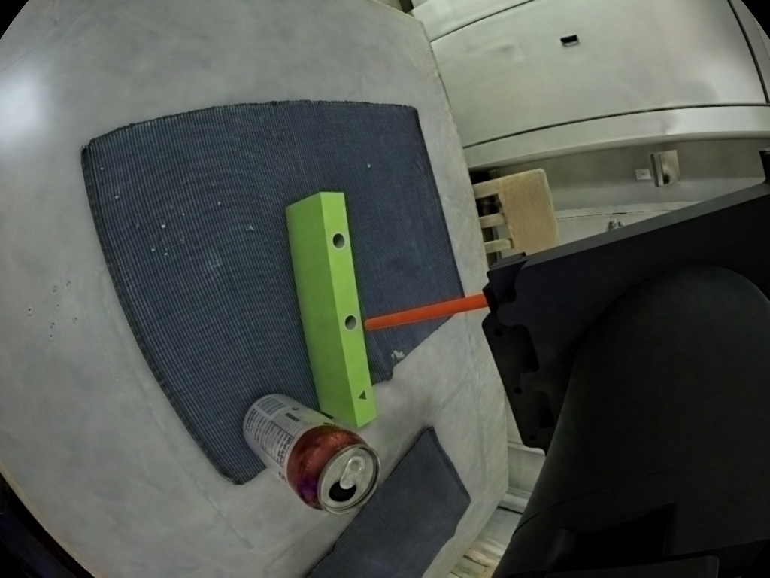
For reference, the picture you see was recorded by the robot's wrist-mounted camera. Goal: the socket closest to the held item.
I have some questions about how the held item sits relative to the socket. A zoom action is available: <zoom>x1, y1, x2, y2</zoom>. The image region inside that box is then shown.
<zoom>310, 280, 410, 380</zoom>
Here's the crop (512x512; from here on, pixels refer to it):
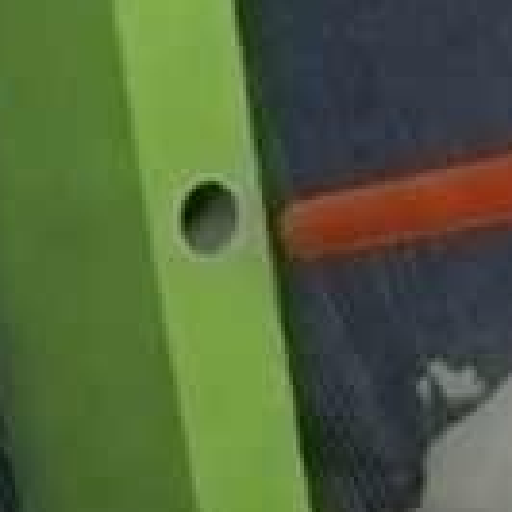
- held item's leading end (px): (299, 230)
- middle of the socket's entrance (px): (209, 218)
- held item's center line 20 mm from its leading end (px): (385, 212)
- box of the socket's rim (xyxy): [180, 181, 238, 256]
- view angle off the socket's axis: 40°
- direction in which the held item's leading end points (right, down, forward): [-0.68, 0.21, 0.71]

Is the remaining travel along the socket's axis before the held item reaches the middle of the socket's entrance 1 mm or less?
no
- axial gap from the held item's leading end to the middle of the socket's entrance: 19.9 mm
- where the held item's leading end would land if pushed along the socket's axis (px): (218, 220)
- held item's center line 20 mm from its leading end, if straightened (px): (391, 240)
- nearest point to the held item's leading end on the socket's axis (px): (291, 228)

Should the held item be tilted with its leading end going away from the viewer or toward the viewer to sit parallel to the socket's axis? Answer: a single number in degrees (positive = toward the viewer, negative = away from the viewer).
4

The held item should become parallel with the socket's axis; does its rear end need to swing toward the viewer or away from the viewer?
away

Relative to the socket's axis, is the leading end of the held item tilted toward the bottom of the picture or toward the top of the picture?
down

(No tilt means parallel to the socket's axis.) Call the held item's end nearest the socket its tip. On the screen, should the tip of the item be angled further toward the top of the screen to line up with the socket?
Yes
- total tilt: 12°
